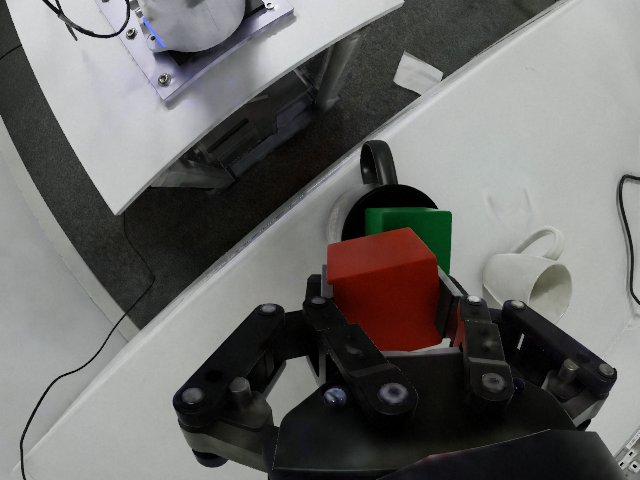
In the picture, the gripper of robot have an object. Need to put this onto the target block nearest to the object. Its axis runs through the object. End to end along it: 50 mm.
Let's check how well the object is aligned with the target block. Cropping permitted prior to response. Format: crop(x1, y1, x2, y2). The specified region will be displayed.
crop(160, 80, 470, 390)
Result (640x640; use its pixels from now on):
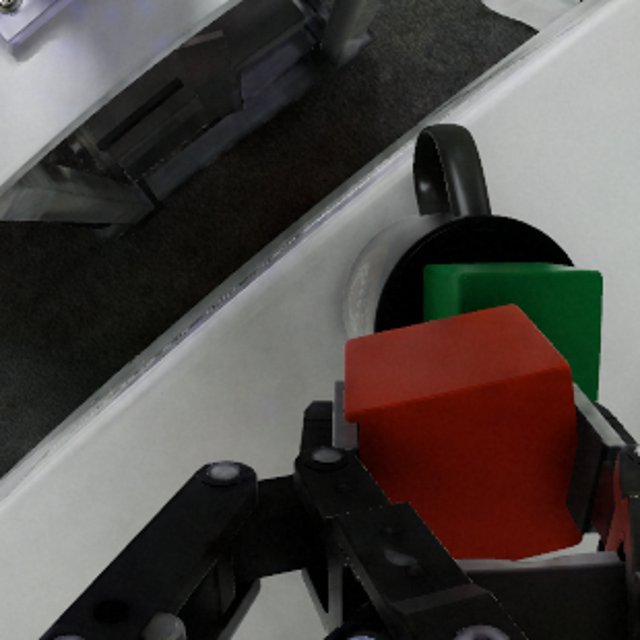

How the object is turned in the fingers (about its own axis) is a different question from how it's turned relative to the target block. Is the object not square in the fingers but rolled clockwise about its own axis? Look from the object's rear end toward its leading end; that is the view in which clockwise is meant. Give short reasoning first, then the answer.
Across its leading end, its midline runs from (362, 416) to (526, 379)
Square in the fingers, that would run from (360, 397) to (527, 398)
So it's rolled about 14° anticlockwise
Answer: no

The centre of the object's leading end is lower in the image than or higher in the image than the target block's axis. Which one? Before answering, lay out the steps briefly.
Leading end at (445, 398), target block at (534, 350)
Gap along the axis ≈ 10.5 mm
Pushed straight on, it lands at (436, 389)
Its miss has a component of 36.1 px toward the bottom of the picture
Scale that way ≈ 3.15 px/mm
Offset = 36.1 / 3.15 = 11.5 mm
Answer: lower

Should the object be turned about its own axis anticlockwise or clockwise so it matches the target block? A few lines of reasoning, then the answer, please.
Across its leading end, its midline runs from (362, 416) to (526, 379)
Matched to the target block, that would run from (360, 399) to (527, 395)
So it's rolled about 12° anticlockwise
Answer: clockwise

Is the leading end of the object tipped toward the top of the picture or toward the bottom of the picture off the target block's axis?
up

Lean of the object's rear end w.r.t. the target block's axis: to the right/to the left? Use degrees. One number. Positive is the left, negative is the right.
7
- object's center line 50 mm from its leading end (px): (475, 488)
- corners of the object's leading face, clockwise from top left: (343, 339), (515, 301), (535, 450), (379, 485)
